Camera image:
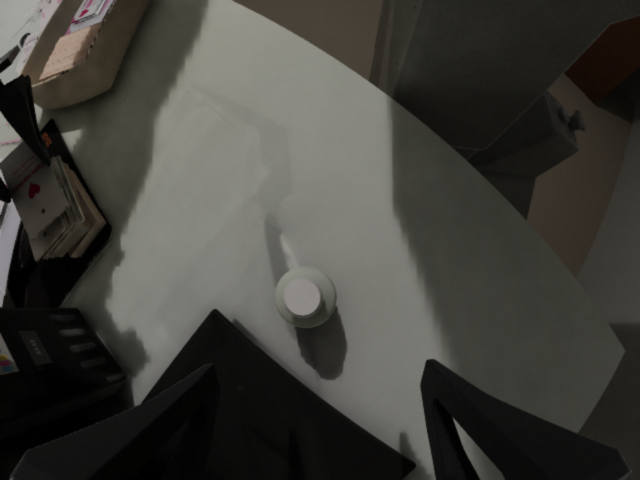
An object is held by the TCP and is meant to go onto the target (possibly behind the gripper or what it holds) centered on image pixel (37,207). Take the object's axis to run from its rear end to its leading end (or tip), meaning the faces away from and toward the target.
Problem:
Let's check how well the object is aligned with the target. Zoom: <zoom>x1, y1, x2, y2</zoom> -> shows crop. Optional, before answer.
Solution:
<zoom>0, 40, 240, 280</zoom>
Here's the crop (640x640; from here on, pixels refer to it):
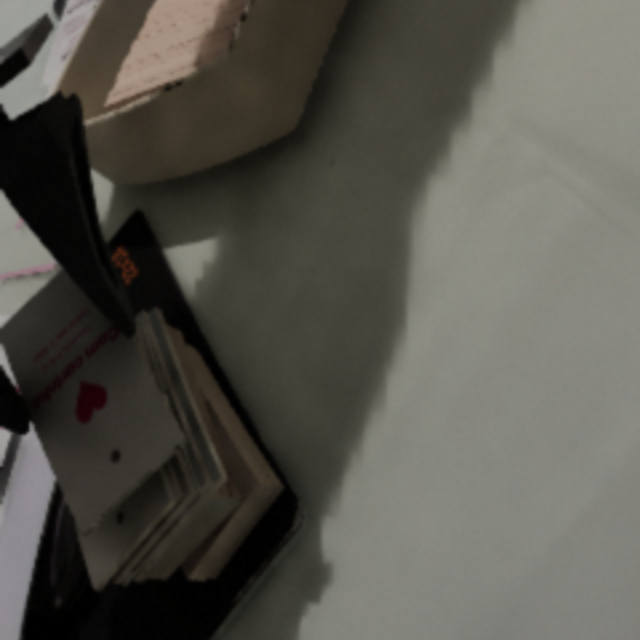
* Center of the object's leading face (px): (84, 384)
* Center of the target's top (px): (99, 446)
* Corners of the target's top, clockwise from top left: (115, 315), (171, 501), (93, 591), (43, 401)
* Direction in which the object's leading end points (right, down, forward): [-0.31, 0.12, 0.94]
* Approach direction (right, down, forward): [0.01, 0.16, 0.99]
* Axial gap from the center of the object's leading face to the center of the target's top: 21.2 mm
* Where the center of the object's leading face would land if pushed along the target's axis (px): (126, 402)
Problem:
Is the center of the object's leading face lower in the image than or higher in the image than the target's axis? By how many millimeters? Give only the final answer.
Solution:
Higher, 17.7 mm
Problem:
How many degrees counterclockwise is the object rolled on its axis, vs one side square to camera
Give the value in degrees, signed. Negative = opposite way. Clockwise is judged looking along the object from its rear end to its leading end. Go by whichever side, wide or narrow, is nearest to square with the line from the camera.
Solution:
-29
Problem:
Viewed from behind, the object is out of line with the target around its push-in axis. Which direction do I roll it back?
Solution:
Clockwise
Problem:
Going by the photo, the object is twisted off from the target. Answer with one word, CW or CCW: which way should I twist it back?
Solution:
CW
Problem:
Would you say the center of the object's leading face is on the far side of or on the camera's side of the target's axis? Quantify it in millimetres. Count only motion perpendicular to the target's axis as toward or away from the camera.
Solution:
Camera's side, 7.8 mm
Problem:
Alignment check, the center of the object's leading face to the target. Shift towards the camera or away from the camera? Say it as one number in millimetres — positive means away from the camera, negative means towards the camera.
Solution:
7.8
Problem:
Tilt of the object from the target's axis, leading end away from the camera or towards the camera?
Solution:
Away
